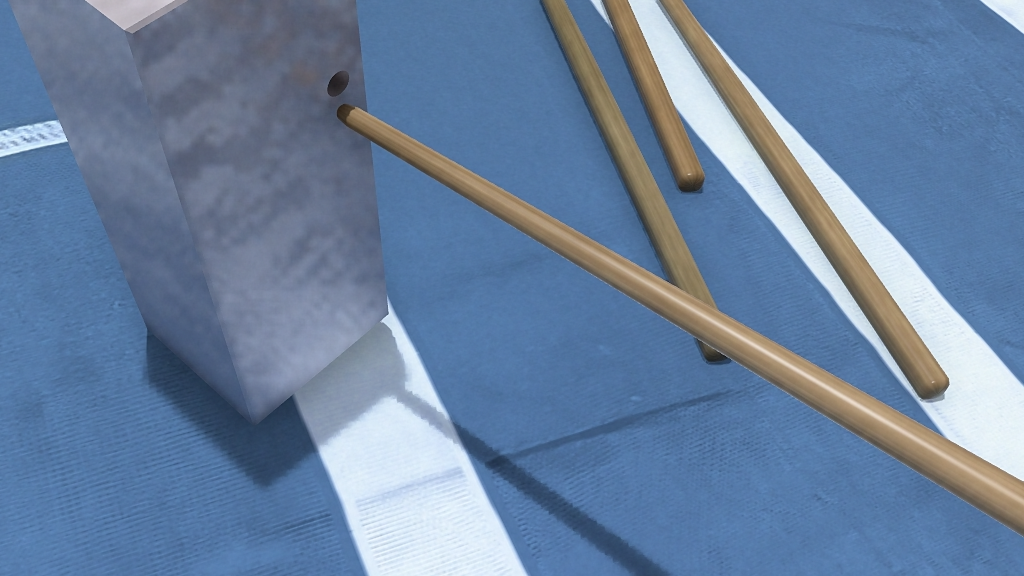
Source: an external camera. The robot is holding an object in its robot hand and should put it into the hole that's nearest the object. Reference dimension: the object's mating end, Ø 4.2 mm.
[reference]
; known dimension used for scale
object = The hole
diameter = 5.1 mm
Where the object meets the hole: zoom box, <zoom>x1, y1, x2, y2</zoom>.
<zoom>290, 30, 470, 210</zoom>
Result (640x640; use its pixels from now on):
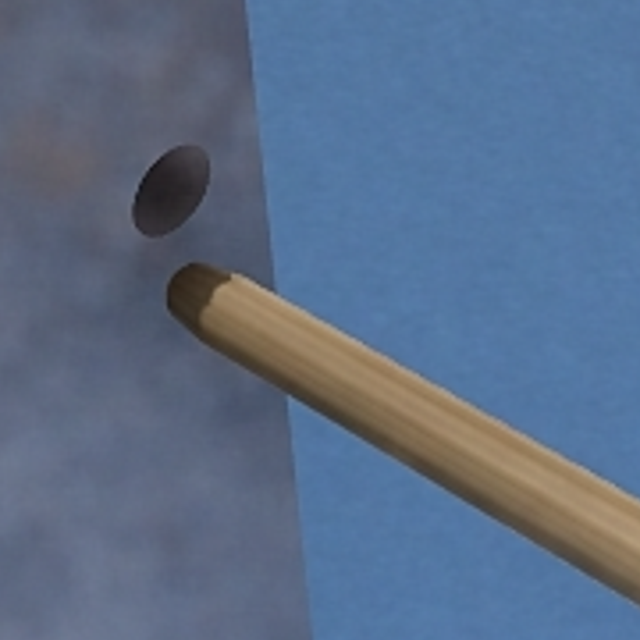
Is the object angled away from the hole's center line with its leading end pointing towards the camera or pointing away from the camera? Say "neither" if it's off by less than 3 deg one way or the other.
neither
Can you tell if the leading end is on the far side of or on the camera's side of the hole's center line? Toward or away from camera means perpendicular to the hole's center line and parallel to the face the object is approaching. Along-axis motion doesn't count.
far side
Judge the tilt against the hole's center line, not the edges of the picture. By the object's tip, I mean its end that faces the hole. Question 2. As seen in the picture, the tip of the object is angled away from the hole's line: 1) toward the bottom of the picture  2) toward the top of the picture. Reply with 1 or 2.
1
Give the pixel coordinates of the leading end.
(178, 284)
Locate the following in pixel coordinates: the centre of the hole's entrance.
(171, 191)
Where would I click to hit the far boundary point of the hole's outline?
(196, 209)
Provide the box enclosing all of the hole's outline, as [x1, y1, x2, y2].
[132, 144, 210, 237]
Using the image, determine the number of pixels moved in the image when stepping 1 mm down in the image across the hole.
20.5
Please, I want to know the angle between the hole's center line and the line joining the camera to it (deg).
55
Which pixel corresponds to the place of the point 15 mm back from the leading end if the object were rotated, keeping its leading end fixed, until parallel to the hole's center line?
(393, 439)
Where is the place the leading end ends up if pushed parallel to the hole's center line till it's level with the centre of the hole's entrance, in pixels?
(161, 271)
